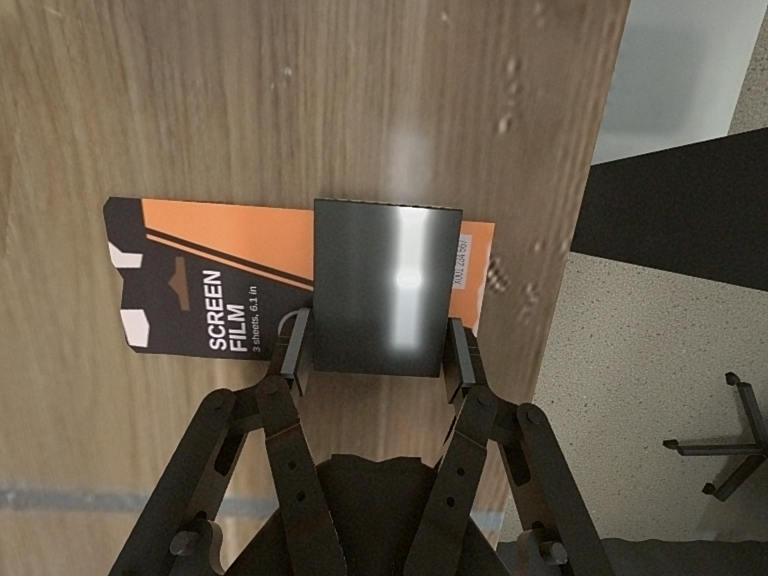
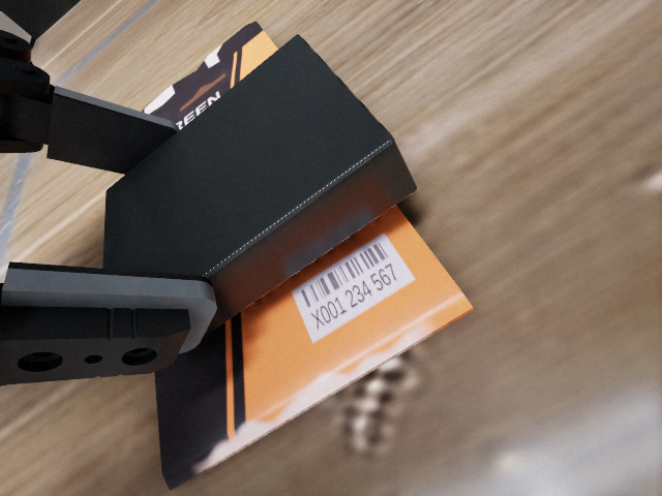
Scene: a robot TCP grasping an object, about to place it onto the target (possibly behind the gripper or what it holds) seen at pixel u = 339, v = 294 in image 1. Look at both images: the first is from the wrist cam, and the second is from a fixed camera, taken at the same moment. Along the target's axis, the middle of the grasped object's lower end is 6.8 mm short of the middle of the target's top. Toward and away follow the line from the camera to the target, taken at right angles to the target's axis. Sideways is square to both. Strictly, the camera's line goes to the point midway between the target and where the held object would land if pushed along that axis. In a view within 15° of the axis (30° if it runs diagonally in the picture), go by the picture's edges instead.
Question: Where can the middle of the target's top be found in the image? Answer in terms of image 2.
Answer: [231, 188]
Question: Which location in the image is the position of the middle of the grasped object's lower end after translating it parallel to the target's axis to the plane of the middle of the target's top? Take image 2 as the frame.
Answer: [264, 217]
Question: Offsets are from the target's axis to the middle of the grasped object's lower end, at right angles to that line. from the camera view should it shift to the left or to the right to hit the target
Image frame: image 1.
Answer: to the left
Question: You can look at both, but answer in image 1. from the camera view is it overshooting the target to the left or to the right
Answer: to the right
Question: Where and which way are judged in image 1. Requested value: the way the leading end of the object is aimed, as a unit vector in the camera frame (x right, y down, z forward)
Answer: [-0.02, -0.28, 0.96]
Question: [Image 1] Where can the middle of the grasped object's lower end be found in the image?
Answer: [382, 286]
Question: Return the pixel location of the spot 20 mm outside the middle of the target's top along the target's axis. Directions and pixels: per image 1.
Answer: [334, 305]
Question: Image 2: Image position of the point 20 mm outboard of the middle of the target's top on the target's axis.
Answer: [193, 154]
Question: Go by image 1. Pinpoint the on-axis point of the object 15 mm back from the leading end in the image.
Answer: [382, 294]
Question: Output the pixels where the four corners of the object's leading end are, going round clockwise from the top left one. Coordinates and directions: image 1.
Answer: [321, 198], [453, 208], [433, 360], [319, 354]
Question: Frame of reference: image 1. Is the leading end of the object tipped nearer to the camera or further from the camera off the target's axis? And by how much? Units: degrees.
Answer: Nearer, 1°
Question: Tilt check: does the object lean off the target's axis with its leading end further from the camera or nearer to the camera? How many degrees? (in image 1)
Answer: Nearer, 1°
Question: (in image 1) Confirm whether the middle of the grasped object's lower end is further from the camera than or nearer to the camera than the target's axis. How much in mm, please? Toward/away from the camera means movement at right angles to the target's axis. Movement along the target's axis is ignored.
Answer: Nearer, 11.4 mm
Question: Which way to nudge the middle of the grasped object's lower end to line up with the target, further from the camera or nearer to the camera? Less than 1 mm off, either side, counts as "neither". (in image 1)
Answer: Further
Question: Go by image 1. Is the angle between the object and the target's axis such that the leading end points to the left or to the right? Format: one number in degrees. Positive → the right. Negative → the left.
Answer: 0
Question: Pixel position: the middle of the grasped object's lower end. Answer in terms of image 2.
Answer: [252, 206]
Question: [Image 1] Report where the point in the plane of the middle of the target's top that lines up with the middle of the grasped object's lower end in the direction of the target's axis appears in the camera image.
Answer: [381, 283]
